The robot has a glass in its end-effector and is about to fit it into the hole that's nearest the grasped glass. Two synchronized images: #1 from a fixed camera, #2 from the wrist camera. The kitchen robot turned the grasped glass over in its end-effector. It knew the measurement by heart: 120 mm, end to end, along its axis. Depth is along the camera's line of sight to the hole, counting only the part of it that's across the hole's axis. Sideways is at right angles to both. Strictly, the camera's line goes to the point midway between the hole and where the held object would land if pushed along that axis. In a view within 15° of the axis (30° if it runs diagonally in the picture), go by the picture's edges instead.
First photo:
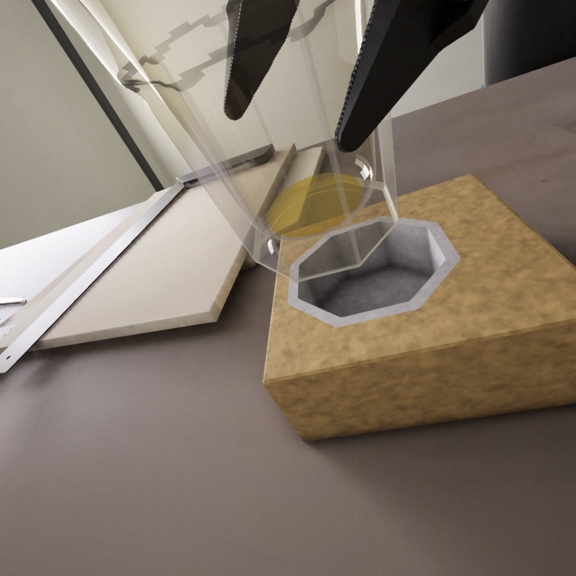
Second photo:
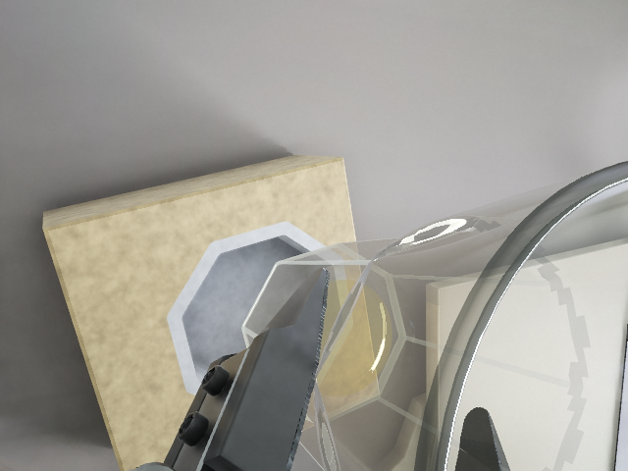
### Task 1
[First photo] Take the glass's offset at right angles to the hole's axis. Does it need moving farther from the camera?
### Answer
No.
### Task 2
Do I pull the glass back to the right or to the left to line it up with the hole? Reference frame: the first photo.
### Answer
right
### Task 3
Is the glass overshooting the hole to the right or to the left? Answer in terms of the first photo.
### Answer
left
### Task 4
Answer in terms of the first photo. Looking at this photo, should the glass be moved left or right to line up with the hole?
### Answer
It should be moved right.
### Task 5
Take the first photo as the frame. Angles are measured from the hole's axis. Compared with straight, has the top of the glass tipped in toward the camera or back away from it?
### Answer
It has tipped 11 degrees in toward the camera.
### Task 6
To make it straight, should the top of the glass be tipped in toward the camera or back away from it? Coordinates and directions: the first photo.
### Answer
It should be tipped 11 degrees back away from the camera.
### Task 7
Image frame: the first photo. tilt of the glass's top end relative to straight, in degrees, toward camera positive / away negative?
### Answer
+11°
